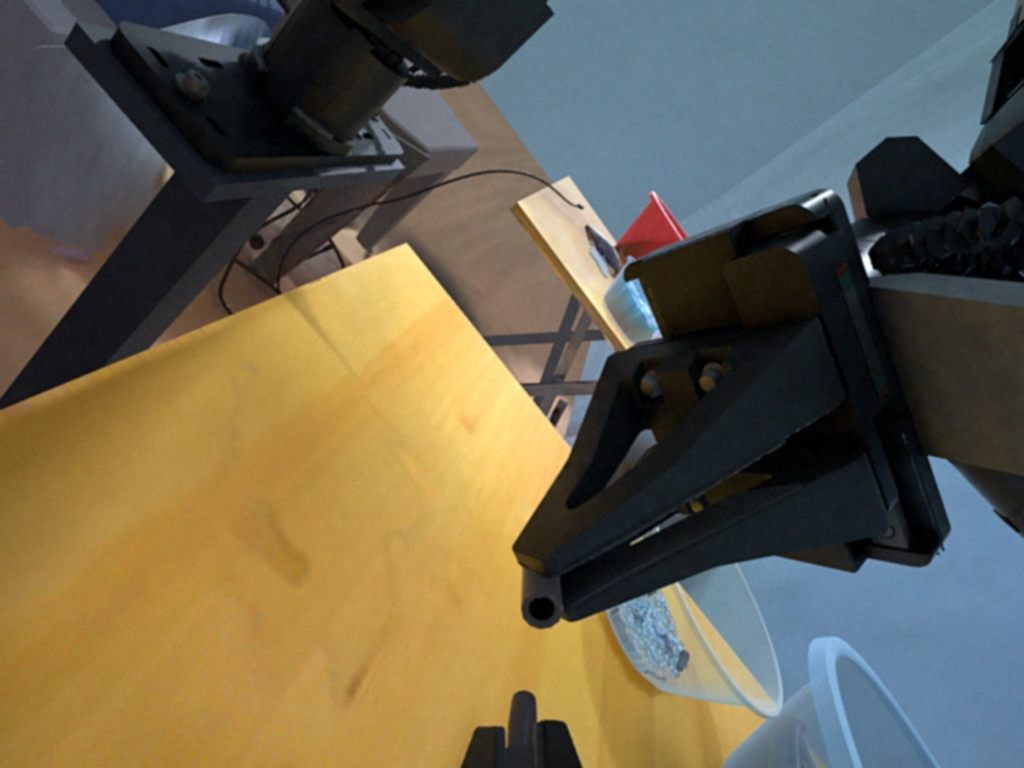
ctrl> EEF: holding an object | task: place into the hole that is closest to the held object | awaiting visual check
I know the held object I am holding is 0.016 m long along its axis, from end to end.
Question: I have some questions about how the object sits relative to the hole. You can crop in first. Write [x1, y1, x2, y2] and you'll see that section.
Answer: [440, 538, 670, 768]
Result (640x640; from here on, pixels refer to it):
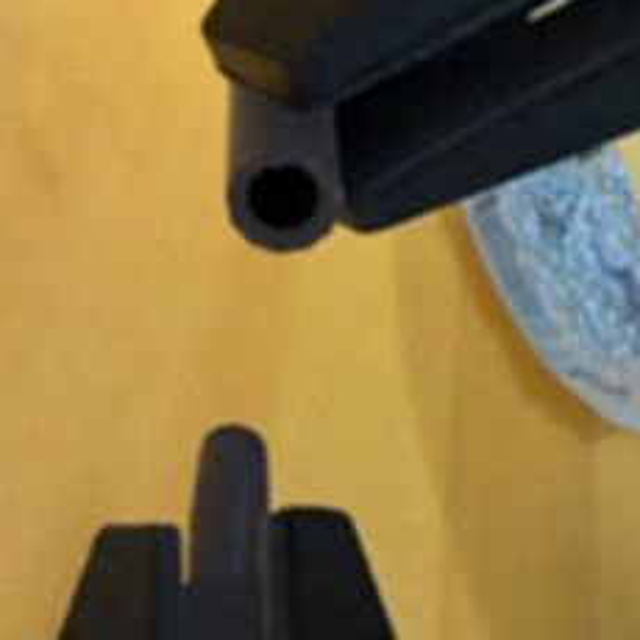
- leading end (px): (233, 453)
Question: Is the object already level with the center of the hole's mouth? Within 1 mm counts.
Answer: no
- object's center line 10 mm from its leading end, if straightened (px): (228, 581)
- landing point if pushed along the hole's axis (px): (239, 306)
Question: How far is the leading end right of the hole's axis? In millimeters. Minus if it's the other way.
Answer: -3.1
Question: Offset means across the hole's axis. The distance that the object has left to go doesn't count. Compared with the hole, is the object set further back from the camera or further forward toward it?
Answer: Further back
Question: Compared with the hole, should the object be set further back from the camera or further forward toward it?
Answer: Further forward
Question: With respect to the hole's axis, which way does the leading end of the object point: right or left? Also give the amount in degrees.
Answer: 0.6° right
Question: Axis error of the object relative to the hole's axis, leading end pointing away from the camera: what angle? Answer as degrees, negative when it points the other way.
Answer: -0.5
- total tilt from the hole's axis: 0.8°
